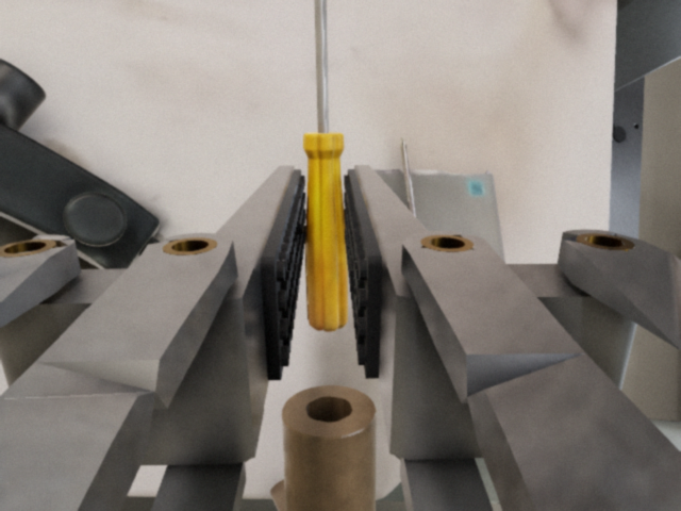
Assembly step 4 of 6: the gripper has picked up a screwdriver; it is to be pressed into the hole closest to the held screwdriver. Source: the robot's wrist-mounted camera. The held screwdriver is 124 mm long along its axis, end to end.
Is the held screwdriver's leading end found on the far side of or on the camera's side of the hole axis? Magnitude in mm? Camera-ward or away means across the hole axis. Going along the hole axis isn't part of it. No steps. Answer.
Far side, 0.2 mm
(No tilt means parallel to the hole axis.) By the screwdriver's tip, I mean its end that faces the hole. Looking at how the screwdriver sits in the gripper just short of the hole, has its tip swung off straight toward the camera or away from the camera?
Its tip has swung 5° away from the camera.
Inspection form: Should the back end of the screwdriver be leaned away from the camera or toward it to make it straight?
The back end should be leaned 5° away from the camera.
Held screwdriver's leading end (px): [327, 325]
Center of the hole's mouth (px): [329, 408]
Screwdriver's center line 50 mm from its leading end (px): [323, 162]
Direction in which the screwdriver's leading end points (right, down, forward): [0.01, 0.95, 0.32]
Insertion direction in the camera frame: [0.01, 0.97, 0.24]
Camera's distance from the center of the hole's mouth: 16.1 cm
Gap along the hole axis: 28.8 mm
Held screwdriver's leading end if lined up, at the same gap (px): [327, 325]
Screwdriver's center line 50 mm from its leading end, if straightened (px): [325, 161]
